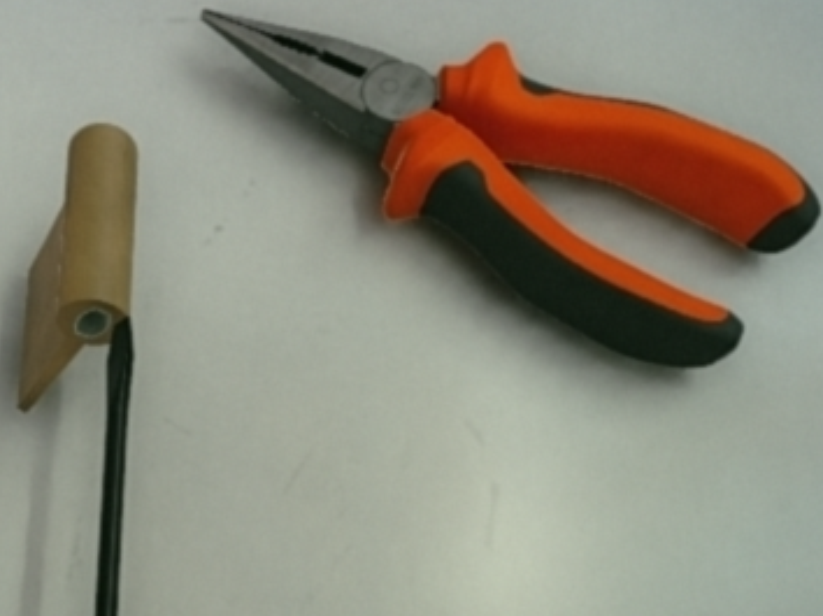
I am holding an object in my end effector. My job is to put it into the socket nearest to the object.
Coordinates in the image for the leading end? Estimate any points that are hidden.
[122, 321]
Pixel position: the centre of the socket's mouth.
[92, 323]
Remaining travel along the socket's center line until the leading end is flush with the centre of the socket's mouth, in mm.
2 mm
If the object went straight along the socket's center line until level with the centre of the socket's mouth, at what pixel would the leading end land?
[122, 314]
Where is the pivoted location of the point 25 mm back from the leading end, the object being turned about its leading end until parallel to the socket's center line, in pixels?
[116, 430]
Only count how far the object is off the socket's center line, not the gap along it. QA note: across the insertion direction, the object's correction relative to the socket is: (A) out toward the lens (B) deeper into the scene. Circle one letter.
B
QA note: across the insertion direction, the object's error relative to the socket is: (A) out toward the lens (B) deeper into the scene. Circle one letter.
A
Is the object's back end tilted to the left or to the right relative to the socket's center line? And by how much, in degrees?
0°
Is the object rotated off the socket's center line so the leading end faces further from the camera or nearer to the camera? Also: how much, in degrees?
0°
